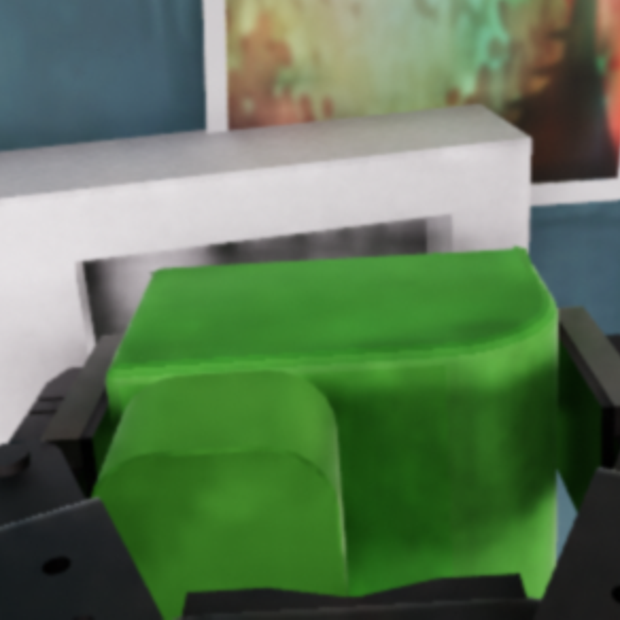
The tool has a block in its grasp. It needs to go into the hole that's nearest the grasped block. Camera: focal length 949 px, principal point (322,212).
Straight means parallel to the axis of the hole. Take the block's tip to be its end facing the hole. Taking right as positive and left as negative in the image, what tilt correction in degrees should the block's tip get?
-10°
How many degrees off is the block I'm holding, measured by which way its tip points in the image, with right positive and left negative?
10°
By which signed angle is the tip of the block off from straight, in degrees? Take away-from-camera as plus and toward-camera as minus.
+6°
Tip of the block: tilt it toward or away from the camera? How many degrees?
Toward, 6°
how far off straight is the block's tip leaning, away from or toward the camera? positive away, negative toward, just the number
+6°
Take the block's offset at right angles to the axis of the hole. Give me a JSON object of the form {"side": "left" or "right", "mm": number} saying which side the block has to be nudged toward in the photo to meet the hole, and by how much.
{"side": "left", "mm": 9.7}
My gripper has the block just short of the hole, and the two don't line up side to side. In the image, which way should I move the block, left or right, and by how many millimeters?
Left, 9.7 mm
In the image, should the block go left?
Yes
